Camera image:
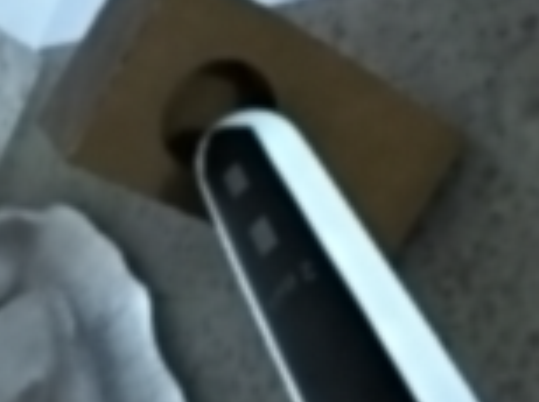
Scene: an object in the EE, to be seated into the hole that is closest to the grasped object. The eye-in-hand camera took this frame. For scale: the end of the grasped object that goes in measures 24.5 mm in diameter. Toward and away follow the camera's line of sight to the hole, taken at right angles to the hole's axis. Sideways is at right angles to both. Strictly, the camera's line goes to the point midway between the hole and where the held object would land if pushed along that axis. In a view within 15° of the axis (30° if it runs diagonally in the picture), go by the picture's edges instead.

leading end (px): [247, 153]
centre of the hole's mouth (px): [220, 119]
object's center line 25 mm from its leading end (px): [281, 218]
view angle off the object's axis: 35 deg
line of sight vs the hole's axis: 33 deg
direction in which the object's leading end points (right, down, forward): [-0.28, -0.52, 0.81]
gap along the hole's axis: 7.2 mm
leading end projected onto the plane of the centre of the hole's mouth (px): [233, 141]
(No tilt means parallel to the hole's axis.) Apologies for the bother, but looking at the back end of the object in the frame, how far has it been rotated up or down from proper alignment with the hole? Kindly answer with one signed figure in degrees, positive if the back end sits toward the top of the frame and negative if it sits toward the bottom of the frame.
-12°
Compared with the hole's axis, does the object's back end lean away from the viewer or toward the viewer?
toward
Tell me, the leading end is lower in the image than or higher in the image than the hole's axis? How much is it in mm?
1.9 mm lower
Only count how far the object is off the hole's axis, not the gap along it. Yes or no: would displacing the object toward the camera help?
Yes
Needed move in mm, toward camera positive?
6.5 mm
